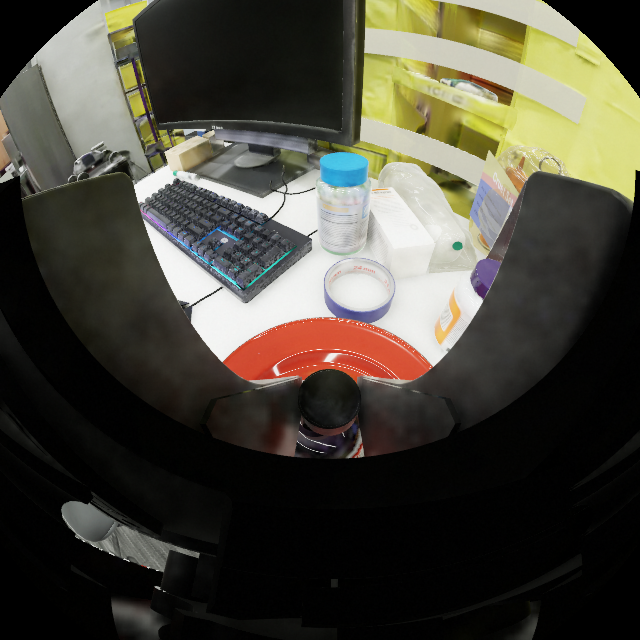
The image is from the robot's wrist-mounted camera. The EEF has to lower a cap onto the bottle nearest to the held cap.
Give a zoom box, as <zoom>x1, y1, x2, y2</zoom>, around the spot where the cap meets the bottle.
<zoom>280, 340, 400, 460</zoom>
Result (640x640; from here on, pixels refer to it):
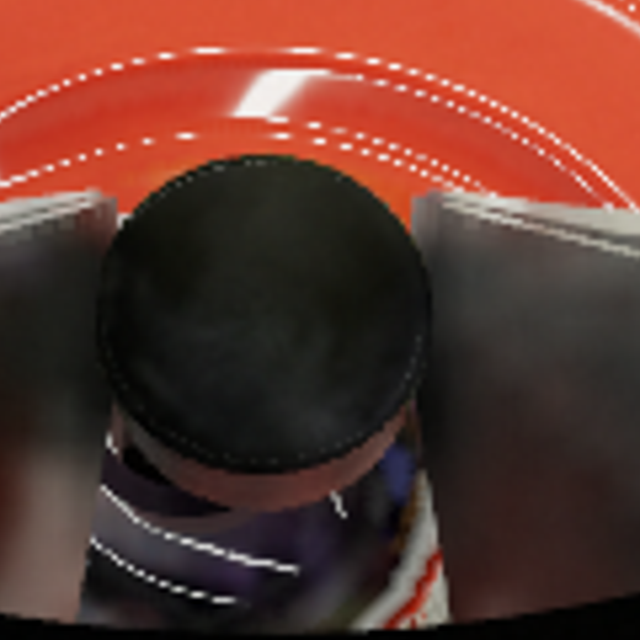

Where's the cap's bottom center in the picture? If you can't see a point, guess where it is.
[264, 365]

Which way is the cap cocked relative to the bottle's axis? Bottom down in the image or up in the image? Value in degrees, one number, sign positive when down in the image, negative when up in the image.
-1

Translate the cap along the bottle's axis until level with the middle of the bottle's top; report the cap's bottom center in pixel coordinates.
[264, 373]

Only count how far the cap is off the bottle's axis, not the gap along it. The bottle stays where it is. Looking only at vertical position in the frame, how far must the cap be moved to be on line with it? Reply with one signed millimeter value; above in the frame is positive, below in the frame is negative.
-2.4 mm

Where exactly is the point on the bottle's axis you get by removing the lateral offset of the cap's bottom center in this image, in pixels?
[185, 392]

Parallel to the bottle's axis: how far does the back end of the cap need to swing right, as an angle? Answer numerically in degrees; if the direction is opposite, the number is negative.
0

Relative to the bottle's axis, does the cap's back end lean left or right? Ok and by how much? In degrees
0°

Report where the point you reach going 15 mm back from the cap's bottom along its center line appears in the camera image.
[264, 321]

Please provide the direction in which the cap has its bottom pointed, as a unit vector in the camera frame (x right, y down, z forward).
[0.03, 0.54, 0.84]

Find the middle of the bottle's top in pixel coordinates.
[187, 400]

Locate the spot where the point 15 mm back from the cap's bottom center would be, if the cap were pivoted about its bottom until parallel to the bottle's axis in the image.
[264, 318]
